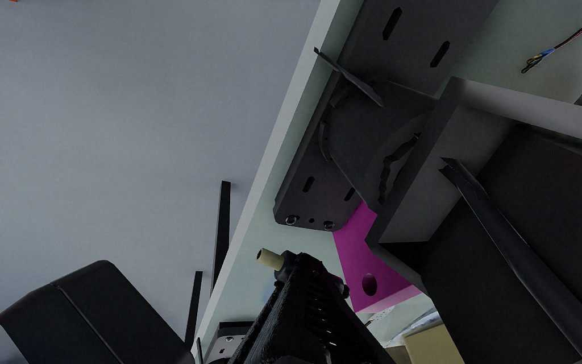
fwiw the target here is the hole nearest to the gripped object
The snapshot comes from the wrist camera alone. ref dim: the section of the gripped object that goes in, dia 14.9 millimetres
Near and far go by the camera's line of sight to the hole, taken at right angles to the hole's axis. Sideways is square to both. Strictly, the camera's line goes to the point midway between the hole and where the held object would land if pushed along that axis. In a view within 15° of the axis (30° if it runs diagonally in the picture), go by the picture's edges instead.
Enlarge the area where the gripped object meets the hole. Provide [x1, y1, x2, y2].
[320, 260, 420, 360]
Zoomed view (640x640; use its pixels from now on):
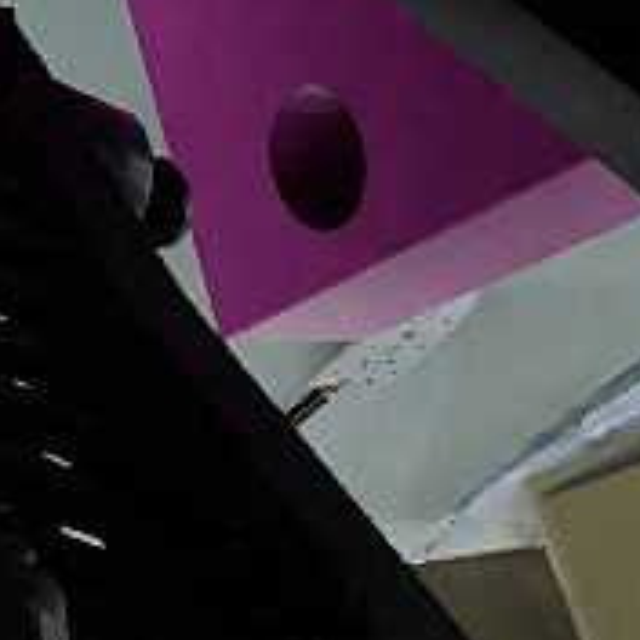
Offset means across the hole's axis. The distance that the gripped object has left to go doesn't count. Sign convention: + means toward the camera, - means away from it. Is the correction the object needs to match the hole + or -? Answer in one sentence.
The correction is -.
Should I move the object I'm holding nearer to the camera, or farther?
I should move it farther.
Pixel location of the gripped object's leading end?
[169, 210]
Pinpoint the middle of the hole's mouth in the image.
[315, 157]
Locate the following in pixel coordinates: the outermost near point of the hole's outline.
[366, 158]
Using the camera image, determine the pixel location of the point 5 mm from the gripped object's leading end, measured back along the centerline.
[132, 194]
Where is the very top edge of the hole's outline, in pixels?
[308, 85]
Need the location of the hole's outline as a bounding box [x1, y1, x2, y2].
[269, 86, 365, 231]
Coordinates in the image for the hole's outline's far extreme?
[268, 156]
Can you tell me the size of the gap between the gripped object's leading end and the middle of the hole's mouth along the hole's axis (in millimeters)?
28.4
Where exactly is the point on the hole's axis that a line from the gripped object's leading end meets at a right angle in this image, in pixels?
[122, 146]
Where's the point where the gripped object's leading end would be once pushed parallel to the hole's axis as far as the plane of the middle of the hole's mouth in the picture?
[369, 217]
